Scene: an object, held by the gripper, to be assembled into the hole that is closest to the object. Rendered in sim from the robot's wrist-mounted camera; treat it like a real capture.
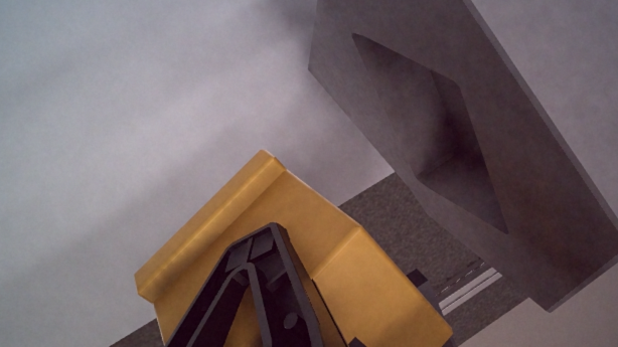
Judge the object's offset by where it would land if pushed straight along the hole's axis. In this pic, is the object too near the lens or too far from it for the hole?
Too near
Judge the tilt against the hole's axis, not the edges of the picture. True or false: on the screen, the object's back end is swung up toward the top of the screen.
False
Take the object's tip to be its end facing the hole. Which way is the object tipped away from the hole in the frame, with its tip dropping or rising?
rising
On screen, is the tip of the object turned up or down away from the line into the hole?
up
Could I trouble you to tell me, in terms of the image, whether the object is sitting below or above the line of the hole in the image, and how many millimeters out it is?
Below, 12 mm
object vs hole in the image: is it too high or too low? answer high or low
low
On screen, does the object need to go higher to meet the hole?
Yes
